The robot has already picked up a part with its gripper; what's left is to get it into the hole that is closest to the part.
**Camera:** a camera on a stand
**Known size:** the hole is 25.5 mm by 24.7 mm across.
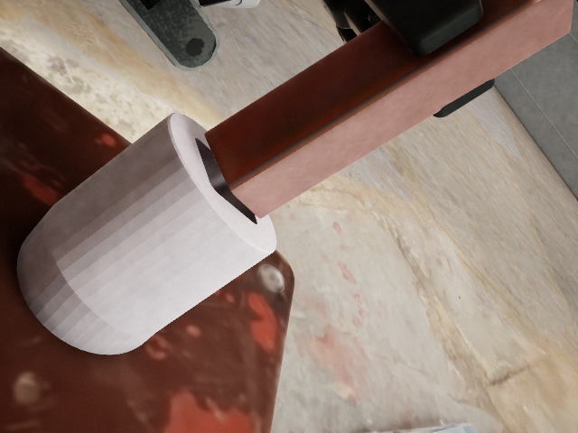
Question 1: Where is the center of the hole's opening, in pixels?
(226, 181)
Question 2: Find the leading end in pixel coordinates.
(232, 177)
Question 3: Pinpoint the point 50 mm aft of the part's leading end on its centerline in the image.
(372, 90)
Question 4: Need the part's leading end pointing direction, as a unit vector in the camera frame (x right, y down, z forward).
[-0.85, 0.51, 0.13]
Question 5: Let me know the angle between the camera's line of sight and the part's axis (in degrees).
80°
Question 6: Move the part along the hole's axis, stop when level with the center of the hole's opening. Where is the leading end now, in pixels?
(226, 181)
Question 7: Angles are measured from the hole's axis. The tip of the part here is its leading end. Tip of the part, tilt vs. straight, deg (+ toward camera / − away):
4°
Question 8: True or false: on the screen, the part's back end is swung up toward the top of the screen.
False
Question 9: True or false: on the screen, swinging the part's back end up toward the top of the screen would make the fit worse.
False
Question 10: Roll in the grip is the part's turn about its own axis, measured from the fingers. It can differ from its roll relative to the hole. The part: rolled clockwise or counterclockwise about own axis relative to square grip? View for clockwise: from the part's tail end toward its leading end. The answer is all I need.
Counterclockwise
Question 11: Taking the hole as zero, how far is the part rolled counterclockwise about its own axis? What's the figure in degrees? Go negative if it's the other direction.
+13
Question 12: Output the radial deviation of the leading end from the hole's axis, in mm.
0.1 mm
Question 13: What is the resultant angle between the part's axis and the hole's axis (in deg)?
6°
